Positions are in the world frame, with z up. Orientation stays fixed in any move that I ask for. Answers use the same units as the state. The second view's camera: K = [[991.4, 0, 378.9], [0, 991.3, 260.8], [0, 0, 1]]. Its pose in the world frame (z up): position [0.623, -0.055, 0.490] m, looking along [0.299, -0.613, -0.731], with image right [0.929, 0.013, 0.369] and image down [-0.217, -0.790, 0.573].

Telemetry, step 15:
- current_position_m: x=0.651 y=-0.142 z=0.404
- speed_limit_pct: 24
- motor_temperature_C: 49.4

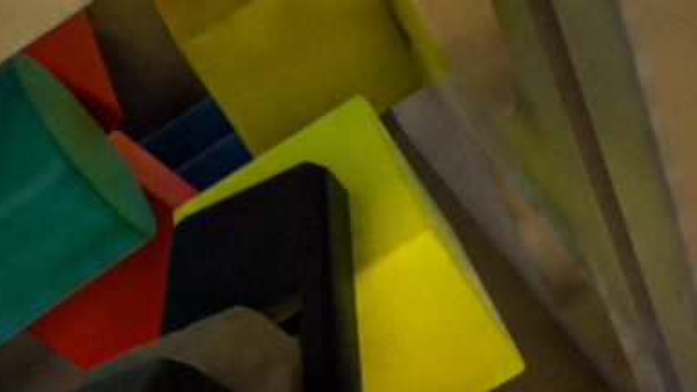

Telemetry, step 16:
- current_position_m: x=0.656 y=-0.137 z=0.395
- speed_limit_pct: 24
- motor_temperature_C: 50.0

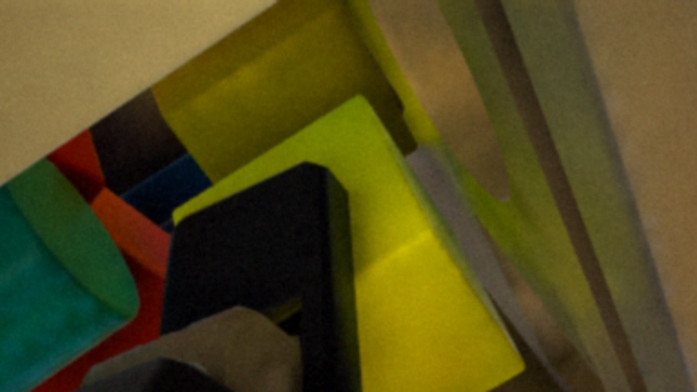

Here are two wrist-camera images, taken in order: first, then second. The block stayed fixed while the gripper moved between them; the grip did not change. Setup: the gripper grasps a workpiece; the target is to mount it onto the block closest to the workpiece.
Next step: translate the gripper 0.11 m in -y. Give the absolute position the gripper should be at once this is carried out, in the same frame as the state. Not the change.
x=0.656 y=-0.247 z=0.395
